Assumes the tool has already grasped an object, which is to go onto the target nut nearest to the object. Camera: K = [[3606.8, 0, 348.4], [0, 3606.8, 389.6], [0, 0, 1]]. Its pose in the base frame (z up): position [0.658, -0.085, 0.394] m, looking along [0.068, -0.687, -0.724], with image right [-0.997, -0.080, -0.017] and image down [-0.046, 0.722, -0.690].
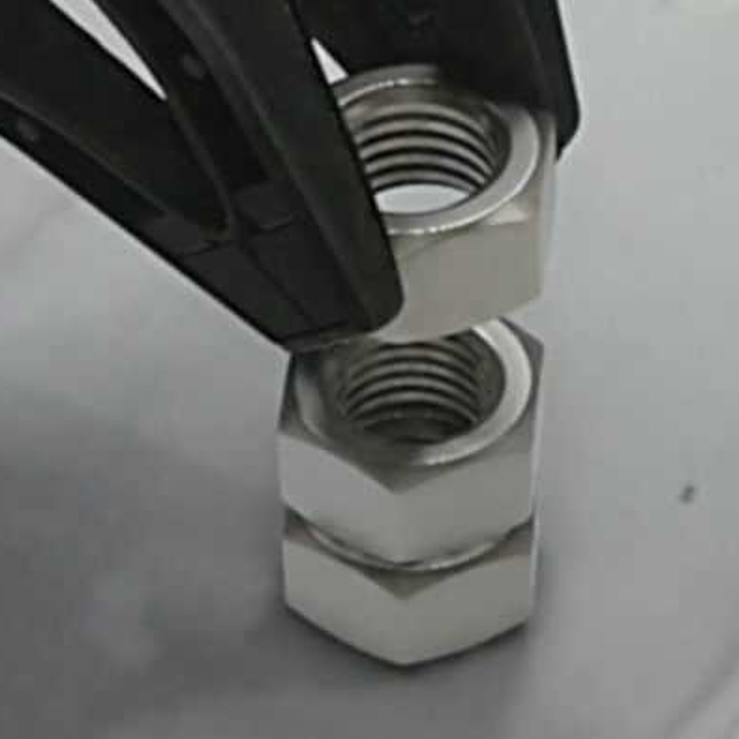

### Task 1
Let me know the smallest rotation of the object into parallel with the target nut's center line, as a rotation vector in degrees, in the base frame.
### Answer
[-1, -3, 0]

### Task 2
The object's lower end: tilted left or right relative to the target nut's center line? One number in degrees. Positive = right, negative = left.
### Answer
3

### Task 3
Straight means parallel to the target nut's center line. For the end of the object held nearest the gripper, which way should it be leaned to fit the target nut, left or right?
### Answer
right

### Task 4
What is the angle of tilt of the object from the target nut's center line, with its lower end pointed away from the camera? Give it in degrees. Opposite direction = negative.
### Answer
-1

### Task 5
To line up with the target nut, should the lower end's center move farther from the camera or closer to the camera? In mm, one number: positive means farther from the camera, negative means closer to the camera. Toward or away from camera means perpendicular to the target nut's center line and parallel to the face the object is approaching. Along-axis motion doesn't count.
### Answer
0.1

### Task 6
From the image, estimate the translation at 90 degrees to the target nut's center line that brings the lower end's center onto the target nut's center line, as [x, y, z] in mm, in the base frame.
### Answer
[0.4, -0.1, 0.0]

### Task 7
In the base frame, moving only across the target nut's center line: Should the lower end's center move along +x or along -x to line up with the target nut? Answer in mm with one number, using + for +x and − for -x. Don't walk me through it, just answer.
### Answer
0.4

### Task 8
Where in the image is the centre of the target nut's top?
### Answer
[414, 375]

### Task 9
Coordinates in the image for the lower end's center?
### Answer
[418, 248]

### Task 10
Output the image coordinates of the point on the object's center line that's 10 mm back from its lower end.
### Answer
[412, 164]

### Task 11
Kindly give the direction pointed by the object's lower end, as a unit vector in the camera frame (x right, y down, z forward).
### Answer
[0.06, 0.70, 0.71]

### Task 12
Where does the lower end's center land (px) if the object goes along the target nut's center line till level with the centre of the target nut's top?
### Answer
[418, 376]

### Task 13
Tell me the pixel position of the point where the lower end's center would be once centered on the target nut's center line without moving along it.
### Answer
[413, 247]

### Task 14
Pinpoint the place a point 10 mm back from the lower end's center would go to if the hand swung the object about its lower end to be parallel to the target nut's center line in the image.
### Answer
[418, 165]
